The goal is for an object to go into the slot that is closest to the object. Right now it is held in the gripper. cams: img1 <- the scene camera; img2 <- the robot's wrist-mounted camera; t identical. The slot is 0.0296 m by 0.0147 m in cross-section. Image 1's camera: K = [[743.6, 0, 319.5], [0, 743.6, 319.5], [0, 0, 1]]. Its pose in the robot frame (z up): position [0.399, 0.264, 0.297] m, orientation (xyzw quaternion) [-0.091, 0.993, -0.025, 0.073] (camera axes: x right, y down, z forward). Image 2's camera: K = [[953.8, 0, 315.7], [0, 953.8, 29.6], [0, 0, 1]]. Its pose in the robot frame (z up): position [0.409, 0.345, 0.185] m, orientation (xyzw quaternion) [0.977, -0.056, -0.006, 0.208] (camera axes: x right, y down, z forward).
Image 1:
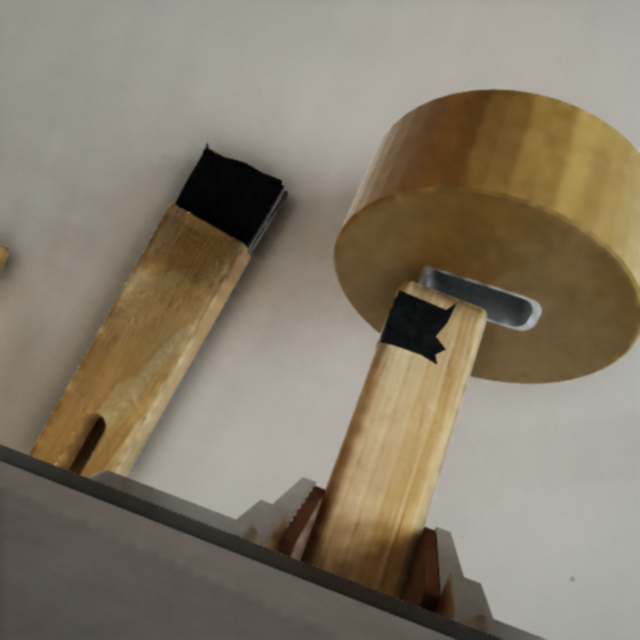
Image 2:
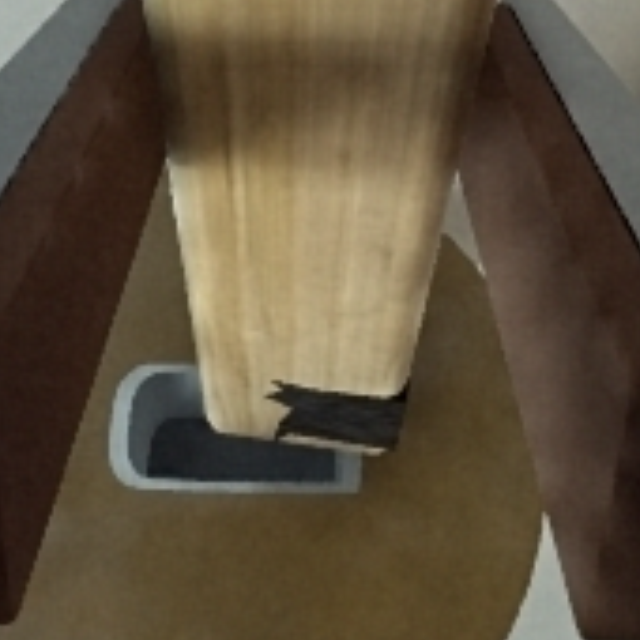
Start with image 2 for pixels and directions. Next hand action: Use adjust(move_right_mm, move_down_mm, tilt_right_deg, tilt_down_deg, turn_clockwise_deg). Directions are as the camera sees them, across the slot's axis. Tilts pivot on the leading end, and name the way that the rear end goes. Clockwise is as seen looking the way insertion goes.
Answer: adjust(-9.0, 1.4, 0, 6, -7)

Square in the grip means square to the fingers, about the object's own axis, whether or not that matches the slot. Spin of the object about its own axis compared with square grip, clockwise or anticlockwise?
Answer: Clockwise
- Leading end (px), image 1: (443, 300)
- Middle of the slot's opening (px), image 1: (477, 300)
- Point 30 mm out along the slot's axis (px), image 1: (449, 391)
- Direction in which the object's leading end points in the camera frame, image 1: [0.34, -0.85, 0.40]
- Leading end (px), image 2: (301, 409)
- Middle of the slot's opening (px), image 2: (236, 424)
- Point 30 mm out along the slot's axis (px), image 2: (225, 354)
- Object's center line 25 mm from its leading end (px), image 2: (304, 327)
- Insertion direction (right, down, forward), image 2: [-0.03, 0.59, 0.80]
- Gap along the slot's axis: 2.4 mm
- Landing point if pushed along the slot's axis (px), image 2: (301, 414)
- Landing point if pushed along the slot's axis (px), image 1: (445, 293)

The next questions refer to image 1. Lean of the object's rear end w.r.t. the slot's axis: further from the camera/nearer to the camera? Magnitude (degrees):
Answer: 6° further

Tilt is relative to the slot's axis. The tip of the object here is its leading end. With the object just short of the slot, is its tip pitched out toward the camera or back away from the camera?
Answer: Out toward the camera

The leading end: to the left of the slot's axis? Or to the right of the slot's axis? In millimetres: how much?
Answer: 9.1 mm left
